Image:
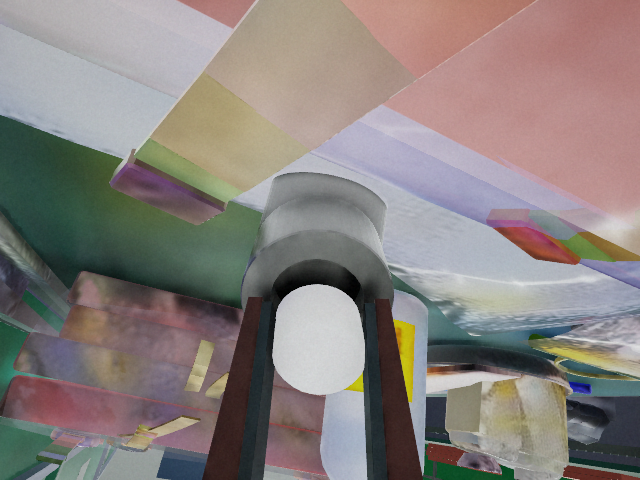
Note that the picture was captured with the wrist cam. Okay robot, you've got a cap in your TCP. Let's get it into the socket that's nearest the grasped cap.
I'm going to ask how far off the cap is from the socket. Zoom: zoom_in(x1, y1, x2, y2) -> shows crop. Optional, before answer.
zoom_in(240, 230, 410, 400)
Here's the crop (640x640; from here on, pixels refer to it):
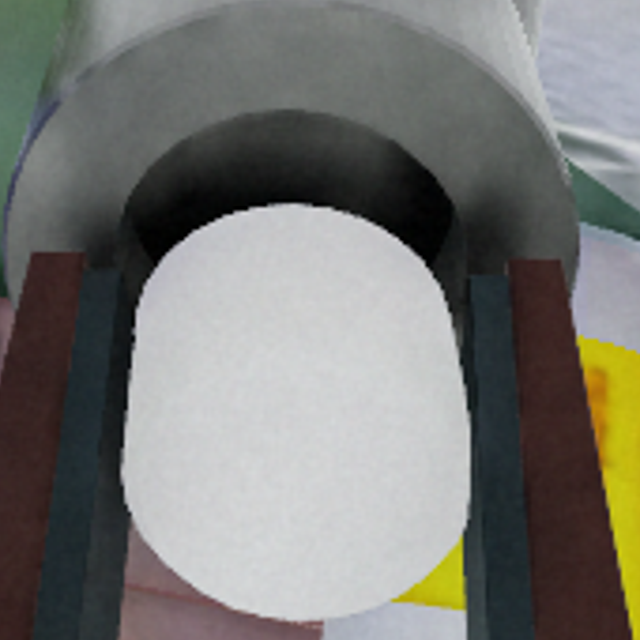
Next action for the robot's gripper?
Move the cap 7 mm to the near side. Then push it straight in.
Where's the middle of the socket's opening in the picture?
[291, 264]
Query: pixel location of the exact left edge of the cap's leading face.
[133, 340]
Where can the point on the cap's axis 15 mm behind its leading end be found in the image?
[288, 454]
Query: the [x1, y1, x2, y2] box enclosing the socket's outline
[115, 111, 465, 403]
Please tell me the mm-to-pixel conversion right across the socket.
11.5
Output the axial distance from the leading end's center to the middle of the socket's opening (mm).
2 mm
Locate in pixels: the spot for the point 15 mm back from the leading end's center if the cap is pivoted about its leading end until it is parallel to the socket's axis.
[293, 458]
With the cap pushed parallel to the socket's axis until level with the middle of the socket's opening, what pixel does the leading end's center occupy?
[293, 329]
